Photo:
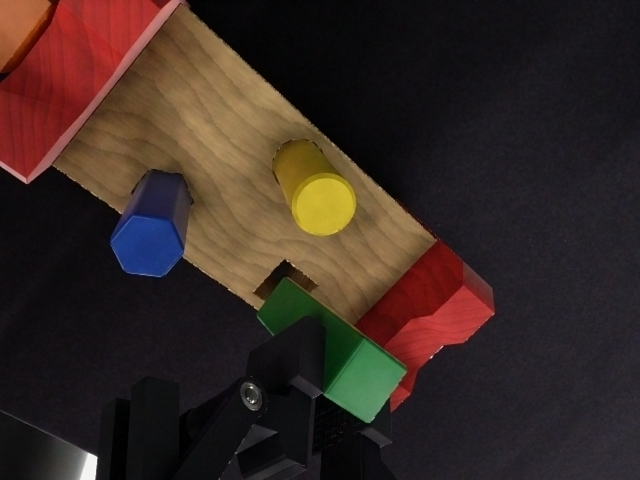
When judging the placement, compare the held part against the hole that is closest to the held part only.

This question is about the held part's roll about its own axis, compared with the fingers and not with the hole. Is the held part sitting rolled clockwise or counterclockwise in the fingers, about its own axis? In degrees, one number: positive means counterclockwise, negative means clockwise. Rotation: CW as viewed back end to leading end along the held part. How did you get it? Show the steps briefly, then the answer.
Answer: Across its leading end, its midline runs from [272, 327] to [302, 287]
Square in the fingers, that would run from [271, 326] to [302, 288]
So it's rolled about 2° counterclockwise
So: +2
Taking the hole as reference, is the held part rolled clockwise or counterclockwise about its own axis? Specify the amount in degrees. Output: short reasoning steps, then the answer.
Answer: Across its leading end, its midline runs from [272, 327] to [302, 287]
Matched to the hole, that would run from [272, 327] to [302, 287]
So it's rolled about 0°
So: 0°
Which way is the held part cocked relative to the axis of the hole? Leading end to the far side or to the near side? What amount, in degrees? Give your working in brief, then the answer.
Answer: Leading end at [287, 307]
50 mm back along its center line: [360, 374]
If it were straight, that would be at [315, 418]
The difference has a component of 23.9 px to the near side
At about 3.64 px/mm, that's 23.9 / 3.64 = 6.6 mm
Its back end leans asin(6.6 / 50) = 8° that way, so its leading end points to the far side
So: 8° to the far side
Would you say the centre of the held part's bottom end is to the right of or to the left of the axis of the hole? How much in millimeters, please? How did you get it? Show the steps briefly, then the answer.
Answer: Leading end at [287, 307], hole at [286, 288]
Gap along the axis ≈ 15.9 mm
Pushed straight in, it lands at [281, 284]
Its miss has a component of 3.4 px left
Scale that way ≈ 2.99 px/mm
Offset = 3.4 / 2.99 = 1.1 mm
So: 1.1 mm left
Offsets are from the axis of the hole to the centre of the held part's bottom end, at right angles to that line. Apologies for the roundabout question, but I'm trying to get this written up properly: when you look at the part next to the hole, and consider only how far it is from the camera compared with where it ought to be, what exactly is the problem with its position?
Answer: It's too close to the camera
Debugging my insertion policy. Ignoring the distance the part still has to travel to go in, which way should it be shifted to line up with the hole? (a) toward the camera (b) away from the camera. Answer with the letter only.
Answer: b
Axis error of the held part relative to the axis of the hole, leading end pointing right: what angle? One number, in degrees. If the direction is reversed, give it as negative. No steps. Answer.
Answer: -14
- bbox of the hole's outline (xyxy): [253, 259, 318, 317]
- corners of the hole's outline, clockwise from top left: [284, 259], [318, 285], [287, 317], [253, 292]
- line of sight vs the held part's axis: 26°
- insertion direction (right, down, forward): [-0.18, -0.37, 0.91]
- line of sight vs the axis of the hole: 28°
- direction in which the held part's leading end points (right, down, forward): [-0.38, -0.18, 0.91]
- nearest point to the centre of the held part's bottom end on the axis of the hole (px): [292, 312]
